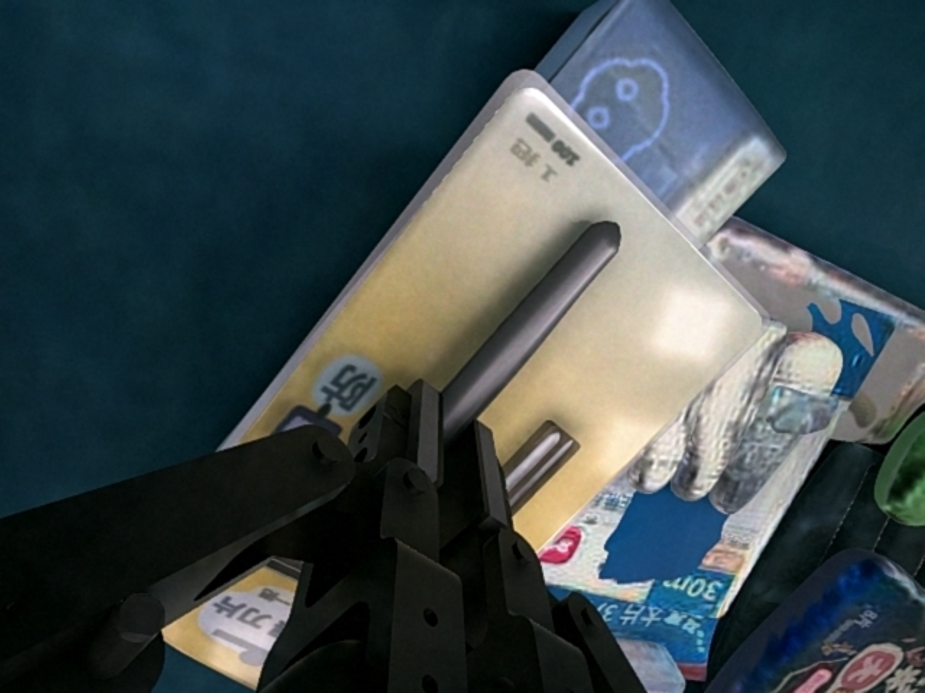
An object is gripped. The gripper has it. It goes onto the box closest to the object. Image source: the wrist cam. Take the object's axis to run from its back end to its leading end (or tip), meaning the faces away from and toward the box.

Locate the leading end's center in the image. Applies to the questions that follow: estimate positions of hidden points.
[423, 468]

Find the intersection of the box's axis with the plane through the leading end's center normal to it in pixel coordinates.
[443, 447]

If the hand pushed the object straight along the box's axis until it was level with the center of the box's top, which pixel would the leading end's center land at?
[416, 403]

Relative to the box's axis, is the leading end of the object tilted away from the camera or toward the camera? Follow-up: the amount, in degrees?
1° toward

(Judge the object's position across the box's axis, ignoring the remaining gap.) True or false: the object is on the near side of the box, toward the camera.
False

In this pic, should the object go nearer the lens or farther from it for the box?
Nearer

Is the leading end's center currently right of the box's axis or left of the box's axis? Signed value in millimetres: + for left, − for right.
+6.3

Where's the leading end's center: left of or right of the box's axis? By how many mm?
6.3 mm left

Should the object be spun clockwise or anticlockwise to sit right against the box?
clockwise
